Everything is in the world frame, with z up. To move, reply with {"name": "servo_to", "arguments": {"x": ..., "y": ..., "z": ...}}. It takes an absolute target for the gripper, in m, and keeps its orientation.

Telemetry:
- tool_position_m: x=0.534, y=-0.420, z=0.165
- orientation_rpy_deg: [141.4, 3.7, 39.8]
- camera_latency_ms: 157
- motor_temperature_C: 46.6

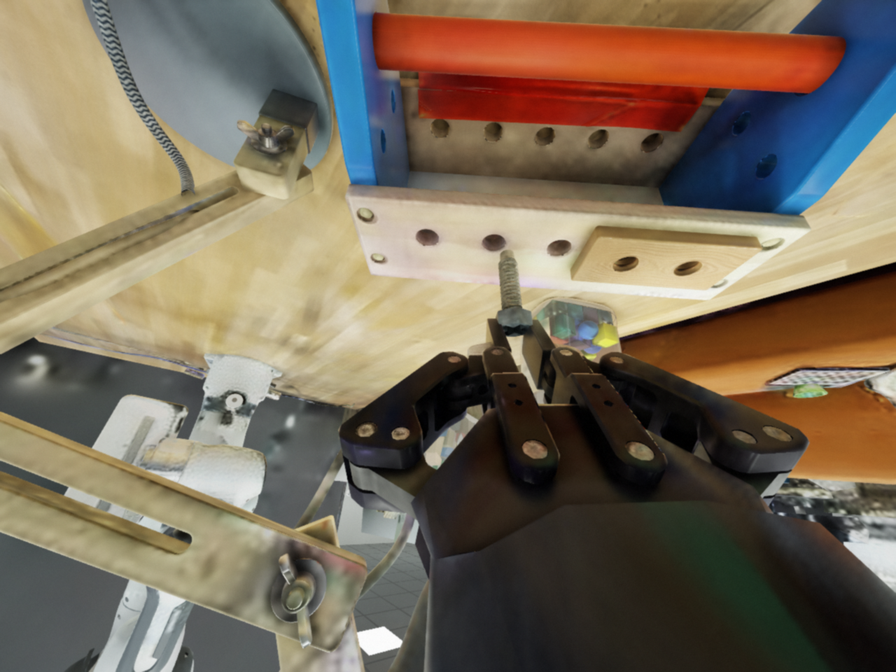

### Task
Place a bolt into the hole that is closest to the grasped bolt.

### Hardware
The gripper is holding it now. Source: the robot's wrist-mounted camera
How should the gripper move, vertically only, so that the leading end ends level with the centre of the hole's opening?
{"name": "servo_to", "arguments": {"x": 0.534, "y": -0.420, "z": 0.158}}
